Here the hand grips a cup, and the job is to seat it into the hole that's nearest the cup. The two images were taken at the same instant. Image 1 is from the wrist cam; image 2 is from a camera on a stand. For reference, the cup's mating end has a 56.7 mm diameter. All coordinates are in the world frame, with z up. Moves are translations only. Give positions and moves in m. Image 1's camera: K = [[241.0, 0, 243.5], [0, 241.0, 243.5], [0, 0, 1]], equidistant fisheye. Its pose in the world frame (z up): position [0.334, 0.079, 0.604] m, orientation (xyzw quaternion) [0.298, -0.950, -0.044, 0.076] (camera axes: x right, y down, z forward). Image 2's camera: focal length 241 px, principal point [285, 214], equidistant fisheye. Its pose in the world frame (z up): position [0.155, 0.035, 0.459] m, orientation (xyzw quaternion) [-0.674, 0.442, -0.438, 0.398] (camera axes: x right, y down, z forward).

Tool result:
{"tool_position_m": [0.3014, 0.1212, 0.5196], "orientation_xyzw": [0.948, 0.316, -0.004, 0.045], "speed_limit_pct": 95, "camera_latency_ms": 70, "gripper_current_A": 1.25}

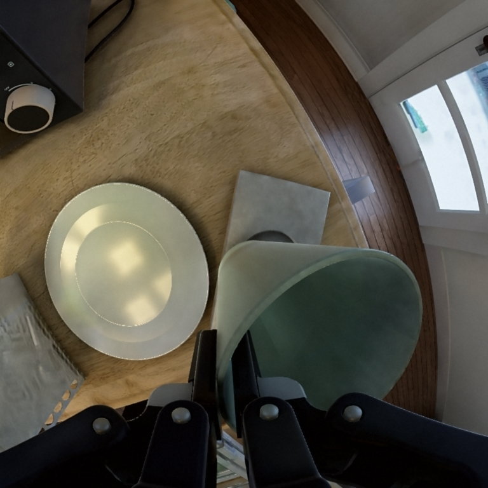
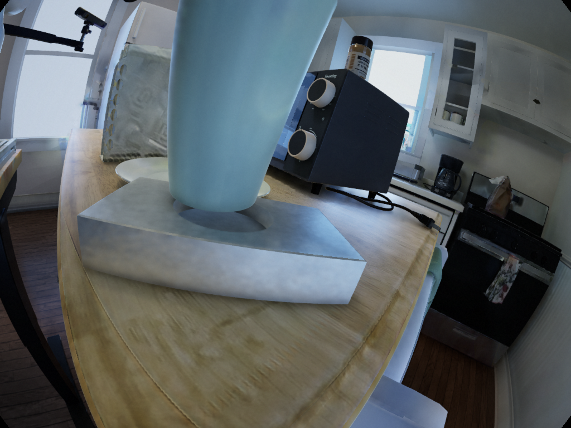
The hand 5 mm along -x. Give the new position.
[0.2964, 0.1212, 0.5196]

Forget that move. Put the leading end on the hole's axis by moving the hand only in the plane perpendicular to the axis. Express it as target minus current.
[-0.0103, -0.0142, 0.0000]
